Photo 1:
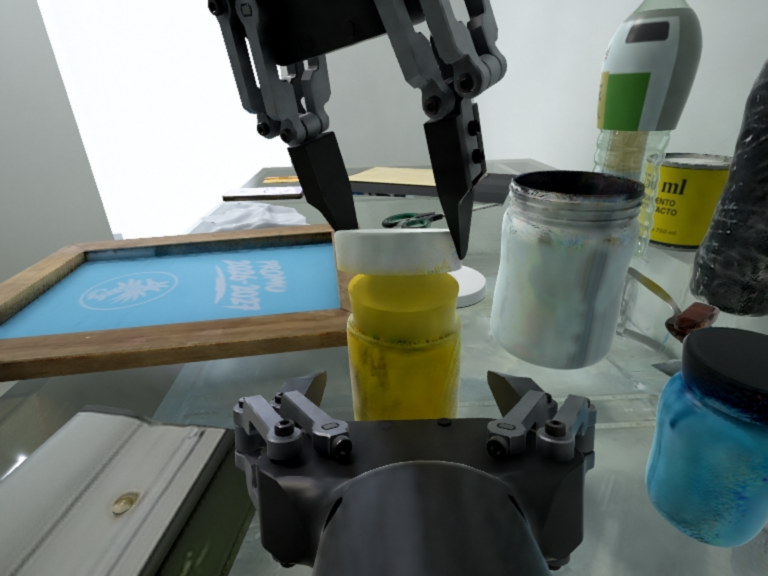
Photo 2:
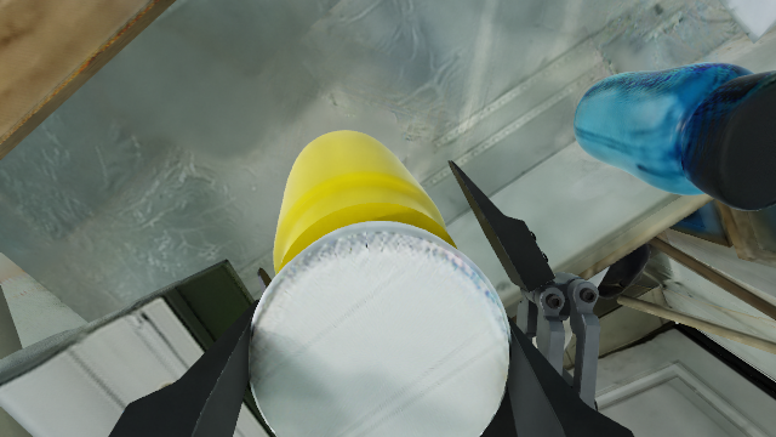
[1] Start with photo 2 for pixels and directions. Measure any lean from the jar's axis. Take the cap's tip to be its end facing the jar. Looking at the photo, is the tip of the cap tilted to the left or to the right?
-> To the right.
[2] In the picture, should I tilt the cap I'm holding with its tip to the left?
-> Yes
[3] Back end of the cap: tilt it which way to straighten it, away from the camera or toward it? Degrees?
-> Away from the camera, 15.6°
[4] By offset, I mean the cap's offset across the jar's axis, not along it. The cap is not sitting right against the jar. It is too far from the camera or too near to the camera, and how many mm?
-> Too far from the camera, by 4 mm.
